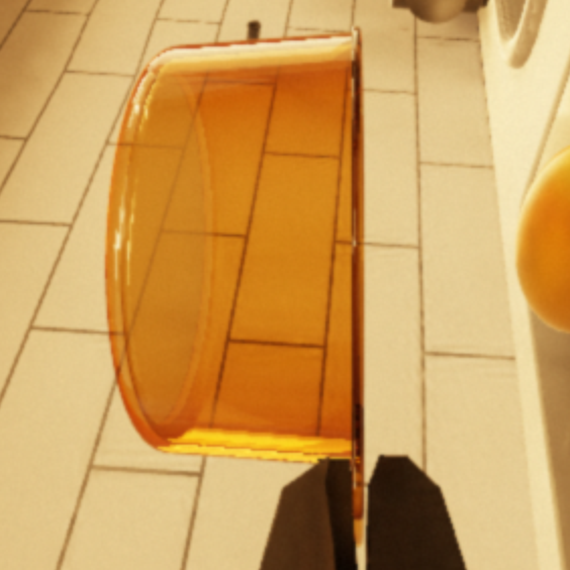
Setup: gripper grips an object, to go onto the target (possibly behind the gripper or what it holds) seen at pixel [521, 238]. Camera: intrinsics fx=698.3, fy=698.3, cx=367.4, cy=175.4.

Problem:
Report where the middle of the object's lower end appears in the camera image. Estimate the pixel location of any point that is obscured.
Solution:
[360, 243]
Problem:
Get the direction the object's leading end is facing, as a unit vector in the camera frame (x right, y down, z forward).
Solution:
[1.00, 0.00, 0.02]
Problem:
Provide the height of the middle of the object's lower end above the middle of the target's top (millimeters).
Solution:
32.6
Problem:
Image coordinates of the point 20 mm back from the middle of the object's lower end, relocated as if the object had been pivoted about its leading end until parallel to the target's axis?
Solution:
[261, 236]
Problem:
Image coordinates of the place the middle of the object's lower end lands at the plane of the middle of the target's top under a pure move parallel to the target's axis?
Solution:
[522, 253]
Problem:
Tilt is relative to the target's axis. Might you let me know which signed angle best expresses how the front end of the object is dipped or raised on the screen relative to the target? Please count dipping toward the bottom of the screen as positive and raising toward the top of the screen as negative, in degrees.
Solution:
-4°
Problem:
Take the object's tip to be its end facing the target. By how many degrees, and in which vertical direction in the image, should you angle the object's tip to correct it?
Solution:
4° down
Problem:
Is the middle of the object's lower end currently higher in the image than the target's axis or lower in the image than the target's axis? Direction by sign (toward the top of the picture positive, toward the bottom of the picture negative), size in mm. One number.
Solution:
-2.9
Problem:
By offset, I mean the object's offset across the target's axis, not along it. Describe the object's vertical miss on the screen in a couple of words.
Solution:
Too far down
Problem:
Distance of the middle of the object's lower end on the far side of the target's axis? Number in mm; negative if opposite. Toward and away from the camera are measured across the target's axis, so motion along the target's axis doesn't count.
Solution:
-1.9
